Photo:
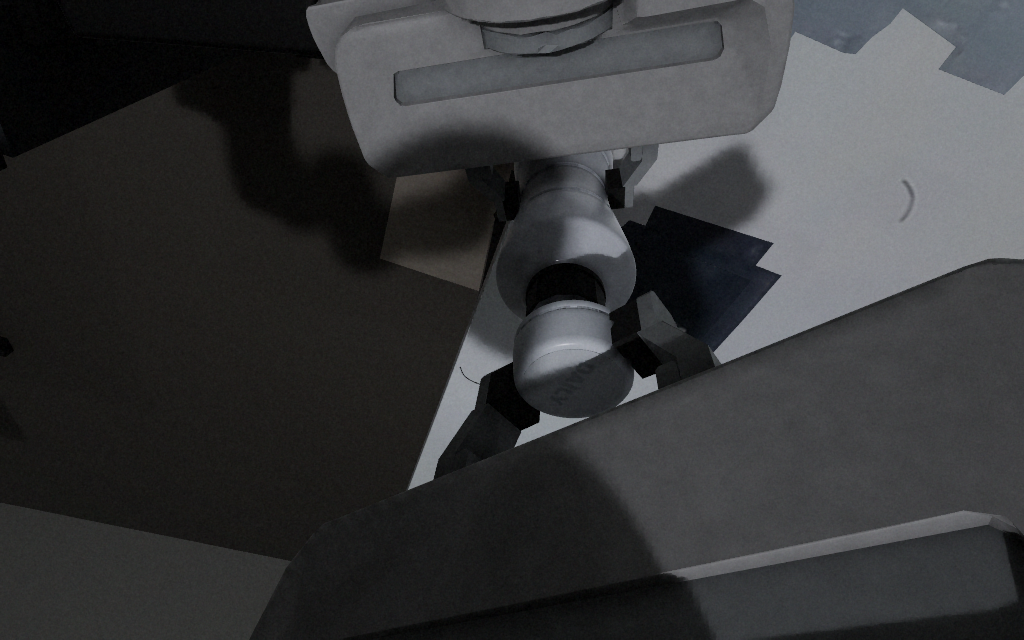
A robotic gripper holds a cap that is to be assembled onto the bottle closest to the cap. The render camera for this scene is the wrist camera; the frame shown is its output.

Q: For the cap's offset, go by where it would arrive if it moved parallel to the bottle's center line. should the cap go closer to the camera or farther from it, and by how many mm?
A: farther from the camera, 18 mm

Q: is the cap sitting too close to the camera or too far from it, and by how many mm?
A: too close to the camera, 18 mm

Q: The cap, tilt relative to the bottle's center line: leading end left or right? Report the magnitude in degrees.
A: 0°

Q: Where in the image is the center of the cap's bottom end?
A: (571, 343)

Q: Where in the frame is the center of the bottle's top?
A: (565, 323)

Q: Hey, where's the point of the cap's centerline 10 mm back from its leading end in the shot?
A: (572, 364)

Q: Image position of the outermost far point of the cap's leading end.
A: (572, 382)

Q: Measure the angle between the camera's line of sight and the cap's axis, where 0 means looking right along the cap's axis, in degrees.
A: 44

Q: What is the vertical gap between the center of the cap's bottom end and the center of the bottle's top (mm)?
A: 31

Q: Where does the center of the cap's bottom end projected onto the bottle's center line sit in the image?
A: (566, 378)

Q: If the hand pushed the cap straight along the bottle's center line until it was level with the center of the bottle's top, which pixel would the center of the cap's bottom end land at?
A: (570, 289)
